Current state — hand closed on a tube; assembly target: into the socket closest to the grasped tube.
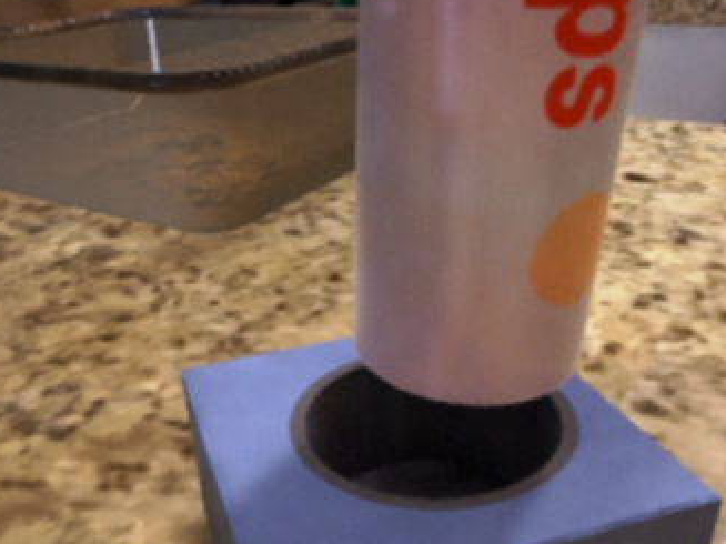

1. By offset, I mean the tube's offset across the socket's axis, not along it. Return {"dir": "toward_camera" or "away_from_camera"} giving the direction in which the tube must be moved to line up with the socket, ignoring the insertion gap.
{"dir": "toward_camera"}
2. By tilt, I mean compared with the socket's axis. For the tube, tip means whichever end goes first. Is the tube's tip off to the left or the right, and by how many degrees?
The left, 4°
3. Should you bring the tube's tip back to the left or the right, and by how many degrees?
The right, 4°
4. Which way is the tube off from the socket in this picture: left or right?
right
